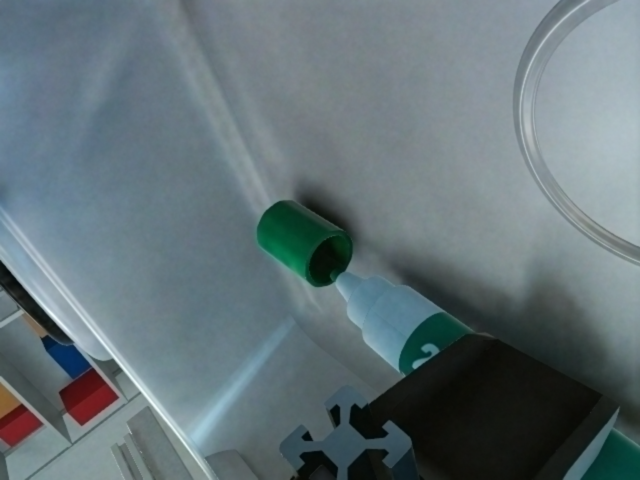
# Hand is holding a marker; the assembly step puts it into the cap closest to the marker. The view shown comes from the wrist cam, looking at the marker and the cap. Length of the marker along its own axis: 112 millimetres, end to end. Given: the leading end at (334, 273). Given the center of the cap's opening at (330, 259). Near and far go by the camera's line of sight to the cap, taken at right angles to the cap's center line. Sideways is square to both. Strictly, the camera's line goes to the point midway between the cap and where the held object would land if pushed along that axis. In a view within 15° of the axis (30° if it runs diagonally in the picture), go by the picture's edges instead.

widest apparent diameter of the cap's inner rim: 52 px
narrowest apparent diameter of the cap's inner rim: 33 px

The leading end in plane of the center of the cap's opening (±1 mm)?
yes
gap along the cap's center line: 0.8 mm
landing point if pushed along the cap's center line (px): (332, 271)
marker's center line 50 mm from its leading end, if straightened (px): (489, 379)

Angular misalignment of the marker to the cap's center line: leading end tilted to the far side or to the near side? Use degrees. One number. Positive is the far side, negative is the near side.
1

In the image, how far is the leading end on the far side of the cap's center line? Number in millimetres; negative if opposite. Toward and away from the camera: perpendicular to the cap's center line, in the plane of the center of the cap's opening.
3.7

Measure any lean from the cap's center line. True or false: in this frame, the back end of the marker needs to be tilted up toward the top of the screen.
True
